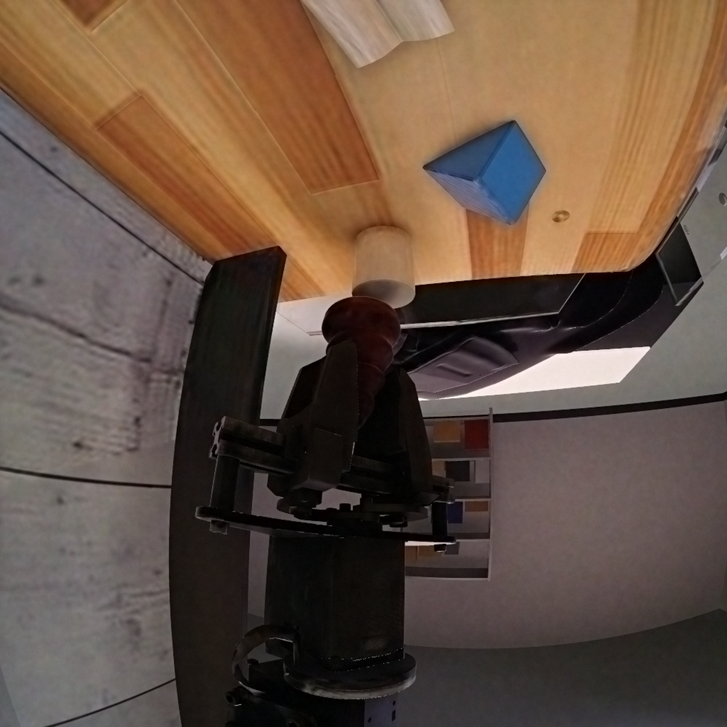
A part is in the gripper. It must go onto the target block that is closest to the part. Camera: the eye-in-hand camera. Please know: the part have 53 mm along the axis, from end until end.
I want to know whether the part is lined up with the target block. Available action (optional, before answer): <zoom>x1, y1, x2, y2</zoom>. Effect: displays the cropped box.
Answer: <zoom>290, 240, 460, 410</zoom>
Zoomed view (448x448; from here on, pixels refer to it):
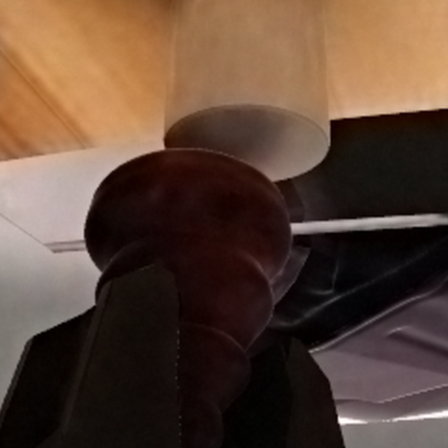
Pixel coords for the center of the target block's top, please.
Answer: (246, 149)
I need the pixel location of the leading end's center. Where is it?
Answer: (190, 201)
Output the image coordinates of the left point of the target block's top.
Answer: (162, 147)
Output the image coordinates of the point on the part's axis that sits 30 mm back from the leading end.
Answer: (180, 361)
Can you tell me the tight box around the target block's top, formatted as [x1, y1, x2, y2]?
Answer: [163, 106, 329, 185]
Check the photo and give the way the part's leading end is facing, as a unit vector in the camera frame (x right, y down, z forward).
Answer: [0.04, -0.86, 0.51]
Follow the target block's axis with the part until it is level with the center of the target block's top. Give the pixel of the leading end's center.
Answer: (192, 146)
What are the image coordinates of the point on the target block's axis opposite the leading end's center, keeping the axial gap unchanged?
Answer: (246, 204)
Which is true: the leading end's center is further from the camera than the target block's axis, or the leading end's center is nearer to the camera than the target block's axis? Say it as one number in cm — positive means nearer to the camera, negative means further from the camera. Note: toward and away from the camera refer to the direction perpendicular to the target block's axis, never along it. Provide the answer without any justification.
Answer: 0.06
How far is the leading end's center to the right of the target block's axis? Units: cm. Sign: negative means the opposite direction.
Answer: -0.93
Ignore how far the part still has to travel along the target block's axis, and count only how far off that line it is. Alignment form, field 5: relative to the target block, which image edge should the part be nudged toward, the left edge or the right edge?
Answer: Right edge
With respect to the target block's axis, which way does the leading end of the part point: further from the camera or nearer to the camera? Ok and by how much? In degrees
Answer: further, 14°
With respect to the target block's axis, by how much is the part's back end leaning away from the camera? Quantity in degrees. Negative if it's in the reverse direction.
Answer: -14
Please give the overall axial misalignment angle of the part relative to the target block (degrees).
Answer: 14°
